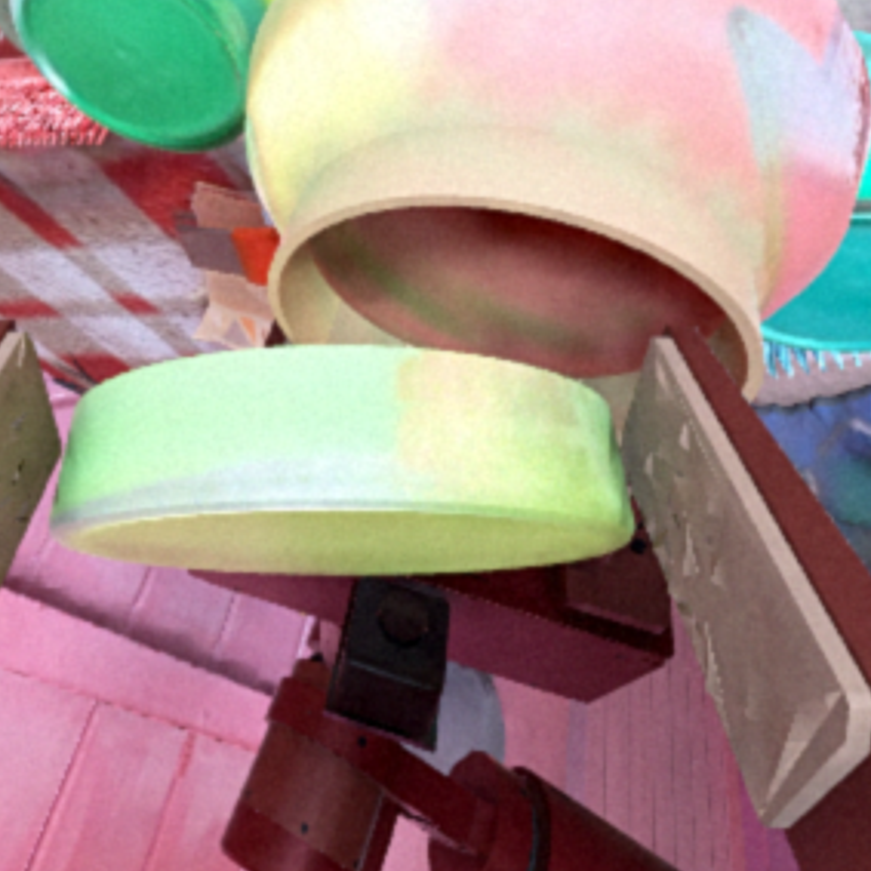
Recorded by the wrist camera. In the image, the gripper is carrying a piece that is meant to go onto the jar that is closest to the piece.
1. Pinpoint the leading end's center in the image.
(344, 437)
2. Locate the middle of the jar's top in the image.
(490, 351)
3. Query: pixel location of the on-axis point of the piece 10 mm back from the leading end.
(343, 505)
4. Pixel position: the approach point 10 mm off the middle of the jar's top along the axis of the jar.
(482, 409)
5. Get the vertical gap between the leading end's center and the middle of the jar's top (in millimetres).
17
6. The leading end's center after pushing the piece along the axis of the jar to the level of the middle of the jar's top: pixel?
(369, 345)
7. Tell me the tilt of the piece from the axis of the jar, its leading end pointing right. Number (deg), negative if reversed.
-15
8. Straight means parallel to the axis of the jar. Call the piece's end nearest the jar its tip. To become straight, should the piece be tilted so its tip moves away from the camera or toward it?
It should be tilted so its tip moves away from the camera.
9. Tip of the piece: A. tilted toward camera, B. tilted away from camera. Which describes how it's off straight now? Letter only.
A
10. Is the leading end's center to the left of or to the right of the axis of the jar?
left
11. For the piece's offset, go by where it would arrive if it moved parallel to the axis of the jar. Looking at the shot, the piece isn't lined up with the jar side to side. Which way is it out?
Left
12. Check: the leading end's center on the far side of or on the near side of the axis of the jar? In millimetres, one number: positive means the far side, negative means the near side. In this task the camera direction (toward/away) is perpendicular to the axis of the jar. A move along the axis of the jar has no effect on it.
9
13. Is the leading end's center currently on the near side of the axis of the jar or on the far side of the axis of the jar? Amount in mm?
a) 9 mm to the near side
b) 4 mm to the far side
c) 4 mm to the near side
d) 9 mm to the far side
d
